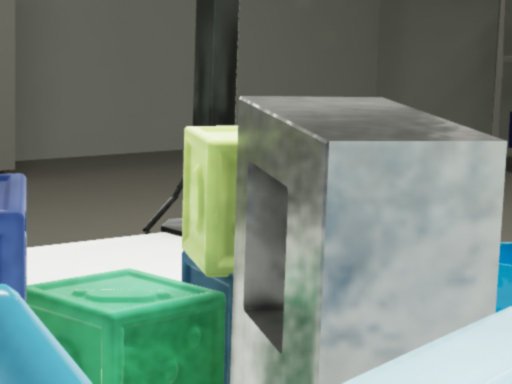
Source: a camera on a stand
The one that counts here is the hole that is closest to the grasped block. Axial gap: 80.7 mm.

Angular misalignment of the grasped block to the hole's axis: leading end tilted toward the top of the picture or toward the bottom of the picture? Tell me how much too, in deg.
0.8 degrees down
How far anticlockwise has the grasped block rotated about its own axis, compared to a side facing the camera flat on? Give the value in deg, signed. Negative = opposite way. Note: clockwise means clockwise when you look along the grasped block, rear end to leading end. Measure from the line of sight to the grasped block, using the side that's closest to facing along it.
-17.0
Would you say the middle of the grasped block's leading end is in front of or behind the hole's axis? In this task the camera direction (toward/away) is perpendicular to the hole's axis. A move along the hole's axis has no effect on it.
in front
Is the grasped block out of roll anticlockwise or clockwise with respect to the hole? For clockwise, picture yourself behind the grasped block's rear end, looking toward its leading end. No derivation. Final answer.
clockwise
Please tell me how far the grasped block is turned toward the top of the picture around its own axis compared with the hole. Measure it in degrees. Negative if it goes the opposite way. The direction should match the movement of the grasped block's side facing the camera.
-3.0
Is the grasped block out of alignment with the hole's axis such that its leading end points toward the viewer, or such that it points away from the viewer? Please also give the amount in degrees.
4.5 degrees toward
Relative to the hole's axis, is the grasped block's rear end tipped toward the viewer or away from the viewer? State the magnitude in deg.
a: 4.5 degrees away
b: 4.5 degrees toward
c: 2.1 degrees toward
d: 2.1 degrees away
a
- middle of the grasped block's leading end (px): [26, 276]
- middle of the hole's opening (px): [264, 252]
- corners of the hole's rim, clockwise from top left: [248, 159], [288, 187], [281, 355], [243, 309]
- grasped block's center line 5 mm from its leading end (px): [9, 276]
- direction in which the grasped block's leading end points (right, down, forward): [0.99, 0.00, 0.16]
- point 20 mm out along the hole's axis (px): [205, 254]
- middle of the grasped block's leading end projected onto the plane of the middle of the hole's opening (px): [280, 270]
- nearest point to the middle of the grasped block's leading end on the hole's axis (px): [21, 257]
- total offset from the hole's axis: 22 mm
